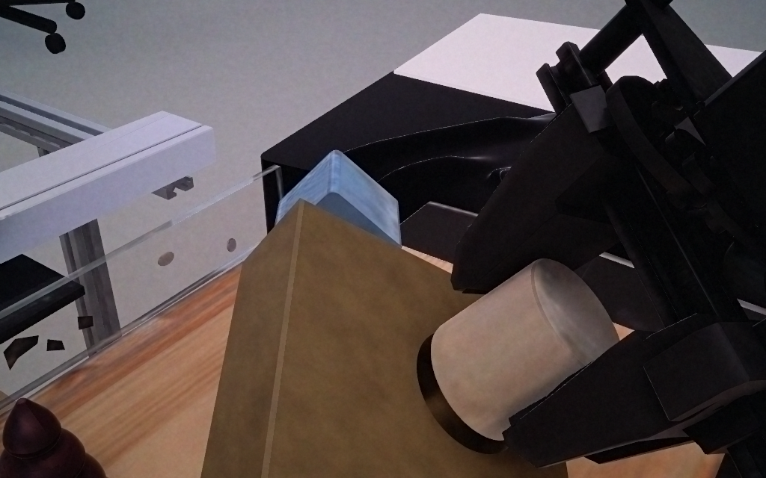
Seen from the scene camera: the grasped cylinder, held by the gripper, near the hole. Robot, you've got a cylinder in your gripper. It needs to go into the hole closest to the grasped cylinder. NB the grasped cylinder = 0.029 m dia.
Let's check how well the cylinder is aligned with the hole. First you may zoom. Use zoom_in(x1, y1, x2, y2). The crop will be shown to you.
zoom_in(320, 148, 650, 478)
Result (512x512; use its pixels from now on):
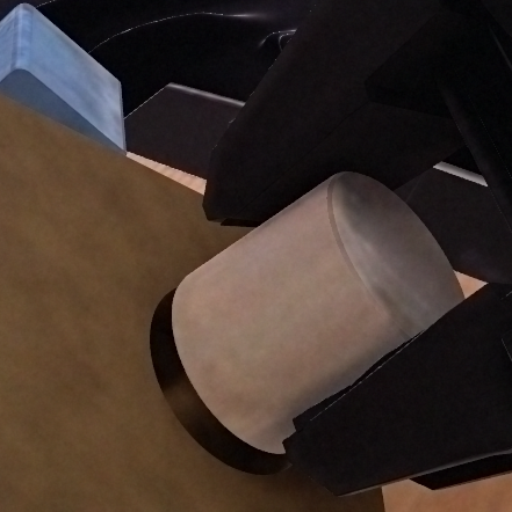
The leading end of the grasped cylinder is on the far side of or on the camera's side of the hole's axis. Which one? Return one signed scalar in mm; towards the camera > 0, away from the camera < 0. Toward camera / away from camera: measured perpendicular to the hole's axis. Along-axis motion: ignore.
2
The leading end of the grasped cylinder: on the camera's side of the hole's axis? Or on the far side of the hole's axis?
camera's side
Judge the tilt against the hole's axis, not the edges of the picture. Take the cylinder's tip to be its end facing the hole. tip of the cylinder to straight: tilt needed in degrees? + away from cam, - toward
+7°
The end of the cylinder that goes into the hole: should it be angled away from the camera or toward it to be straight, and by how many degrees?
Away from the camera, 7°
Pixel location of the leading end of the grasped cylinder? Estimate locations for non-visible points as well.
(240, 361)
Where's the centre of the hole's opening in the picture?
(232, 375)
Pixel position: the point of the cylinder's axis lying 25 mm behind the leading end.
(375, 278)
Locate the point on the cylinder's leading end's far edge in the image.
(281, 334)
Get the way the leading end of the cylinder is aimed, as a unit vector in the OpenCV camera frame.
[-0.66, 0.54, 0.52]
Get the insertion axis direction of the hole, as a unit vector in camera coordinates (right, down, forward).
[-0.58, 0.55, 0.61]
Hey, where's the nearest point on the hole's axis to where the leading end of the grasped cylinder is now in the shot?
(251, 362)
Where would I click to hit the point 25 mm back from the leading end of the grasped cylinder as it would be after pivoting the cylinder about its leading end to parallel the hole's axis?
(363, 279)
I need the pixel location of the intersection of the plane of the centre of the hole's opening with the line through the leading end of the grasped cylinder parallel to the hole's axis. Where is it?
(221, 374)
